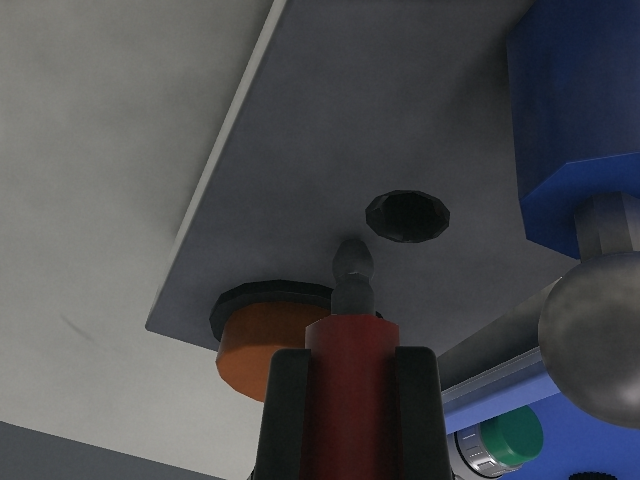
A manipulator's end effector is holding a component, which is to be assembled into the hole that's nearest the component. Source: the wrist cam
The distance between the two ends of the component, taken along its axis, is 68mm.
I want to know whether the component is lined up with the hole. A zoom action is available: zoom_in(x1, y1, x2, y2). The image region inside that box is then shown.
zoom_in(180, 150, 490, 460)
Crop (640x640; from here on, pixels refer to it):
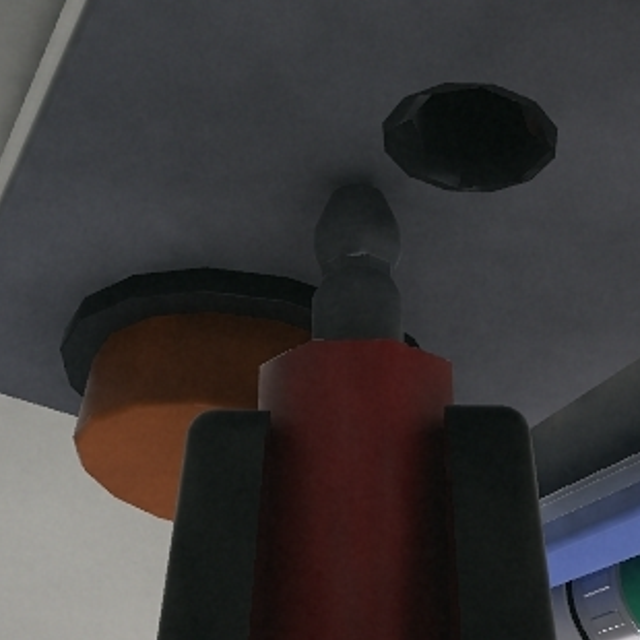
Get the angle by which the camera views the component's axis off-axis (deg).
59
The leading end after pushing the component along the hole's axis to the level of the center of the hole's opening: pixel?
[358, 186]
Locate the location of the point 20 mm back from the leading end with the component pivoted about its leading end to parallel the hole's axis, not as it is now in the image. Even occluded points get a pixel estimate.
[332, 387]
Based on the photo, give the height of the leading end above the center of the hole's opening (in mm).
1.1
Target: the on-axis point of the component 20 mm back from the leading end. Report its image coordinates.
[357, 398]
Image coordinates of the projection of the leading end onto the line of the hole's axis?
[468, 150]
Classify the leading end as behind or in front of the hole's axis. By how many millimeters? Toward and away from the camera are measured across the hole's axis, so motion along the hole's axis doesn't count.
8.3 mm behind
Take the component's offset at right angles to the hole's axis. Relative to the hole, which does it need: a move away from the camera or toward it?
toward
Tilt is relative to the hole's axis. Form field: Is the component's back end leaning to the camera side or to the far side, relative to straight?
The back end leans 5° to the far side.
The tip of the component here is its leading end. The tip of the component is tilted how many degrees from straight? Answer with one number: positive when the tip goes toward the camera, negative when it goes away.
+5°
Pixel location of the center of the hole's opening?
[469, 140]
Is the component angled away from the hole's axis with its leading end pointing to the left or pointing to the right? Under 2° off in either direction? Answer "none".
Left
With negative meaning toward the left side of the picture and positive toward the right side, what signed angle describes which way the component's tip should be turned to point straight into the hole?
+6°
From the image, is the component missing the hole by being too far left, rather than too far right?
Yes
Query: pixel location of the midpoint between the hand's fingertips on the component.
[357, 482]
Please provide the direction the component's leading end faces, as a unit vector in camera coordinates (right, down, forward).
[0.03, -0.85, 0.52]
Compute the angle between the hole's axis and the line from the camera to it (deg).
51
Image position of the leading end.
[357, 195]
